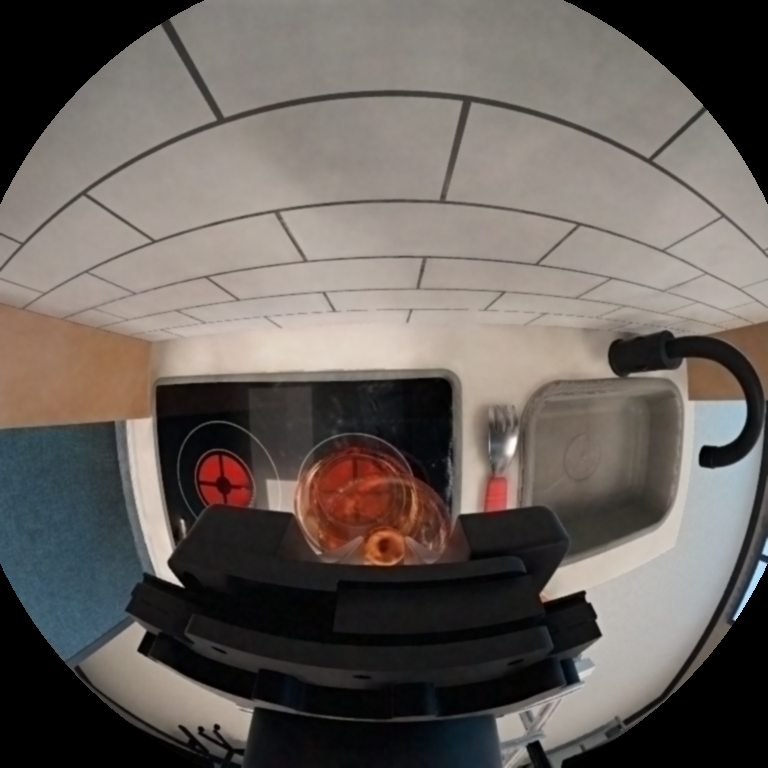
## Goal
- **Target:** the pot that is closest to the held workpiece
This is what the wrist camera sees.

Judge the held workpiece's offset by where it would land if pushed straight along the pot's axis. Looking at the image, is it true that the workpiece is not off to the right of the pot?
No
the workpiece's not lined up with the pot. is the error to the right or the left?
to the right
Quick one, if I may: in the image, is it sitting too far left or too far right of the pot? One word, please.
right
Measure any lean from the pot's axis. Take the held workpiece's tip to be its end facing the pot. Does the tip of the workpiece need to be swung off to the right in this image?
No.
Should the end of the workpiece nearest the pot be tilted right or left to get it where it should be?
left
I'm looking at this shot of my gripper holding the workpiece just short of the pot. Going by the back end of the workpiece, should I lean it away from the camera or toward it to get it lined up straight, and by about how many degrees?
Away from the camera, 11°
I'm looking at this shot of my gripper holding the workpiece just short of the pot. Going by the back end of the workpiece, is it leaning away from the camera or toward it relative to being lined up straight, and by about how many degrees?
Toward the camera, 11°
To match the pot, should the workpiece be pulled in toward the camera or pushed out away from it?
Pulled in
